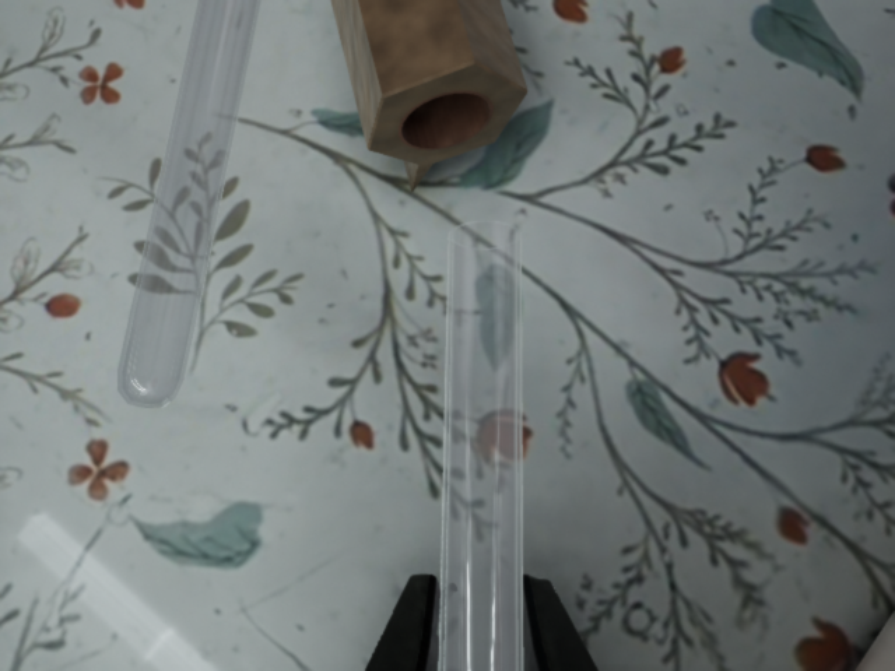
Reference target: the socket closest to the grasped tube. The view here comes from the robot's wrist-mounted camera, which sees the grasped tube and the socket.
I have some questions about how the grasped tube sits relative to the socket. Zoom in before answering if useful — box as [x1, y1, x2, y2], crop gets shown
[210, 0, 750, 540]
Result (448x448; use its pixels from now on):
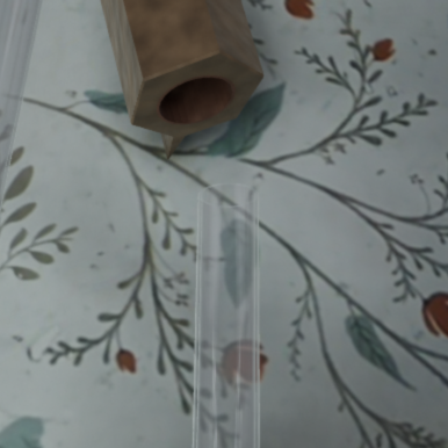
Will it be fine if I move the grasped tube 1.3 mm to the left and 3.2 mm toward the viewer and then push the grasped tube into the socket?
No. Swing the grasped tube's rear end 15° to the right and 6° away from the viewer, pivoting on its leading end. Then make that move, and slide it straight in.
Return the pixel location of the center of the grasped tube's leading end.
[228, 196]
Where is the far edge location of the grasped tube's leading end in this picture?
[230, 207]
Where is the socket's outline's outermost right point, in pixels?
[232, 90]
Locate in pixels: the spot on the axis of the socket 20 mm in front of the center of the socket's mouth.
[218, 184]
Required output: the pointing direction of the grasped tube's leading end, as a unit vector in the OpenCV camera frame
[0.02, -0.97, 0.22]
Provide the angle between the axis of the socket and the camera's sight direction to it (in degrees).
60°
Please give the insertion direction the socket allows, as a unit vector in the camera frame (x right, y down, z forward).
[-0.25, -0.96, 0.16]
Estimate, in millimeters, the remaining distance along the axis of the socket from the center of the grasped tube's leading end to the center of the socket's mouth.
22.0 mm
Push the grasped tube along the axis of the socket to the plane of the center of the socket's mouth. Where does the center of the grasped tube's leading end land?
[203, 107]
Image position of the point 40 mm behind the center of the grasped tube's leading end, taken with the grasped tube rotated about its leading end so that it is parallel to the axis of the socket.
[277, 374]
